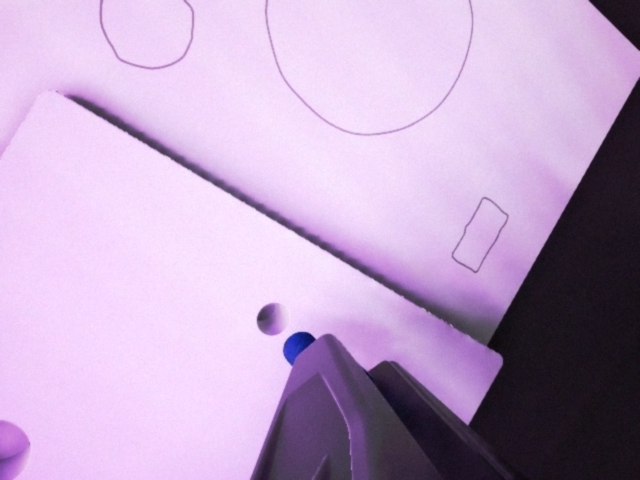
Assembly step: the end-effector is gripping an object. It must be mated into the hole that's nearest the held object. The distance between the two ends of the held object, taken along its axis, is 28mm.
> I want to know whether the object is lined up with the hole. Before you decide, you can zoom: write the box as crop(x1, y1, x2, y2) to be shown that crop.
crop(220, 260, 330, 370)
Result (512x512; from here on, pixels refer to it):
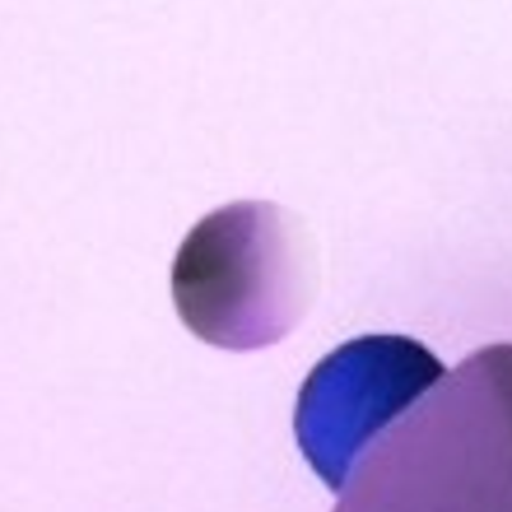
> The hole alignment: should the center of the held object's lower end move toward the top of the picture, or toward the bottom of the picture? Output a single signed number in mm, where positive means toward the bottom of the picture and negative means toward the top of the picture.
1
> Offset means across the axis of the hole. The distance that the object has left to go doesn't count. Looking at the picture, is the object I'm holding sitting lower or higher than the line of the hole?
higher
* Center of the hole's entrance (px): [250, 275]
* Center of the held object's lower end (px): [369, 407]
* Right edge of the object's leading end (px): [446, 398]
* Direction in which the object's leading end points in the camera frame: [-0.34, -0.17, 0.93]
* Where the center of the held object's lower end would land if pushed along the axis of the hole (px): [224, 257]
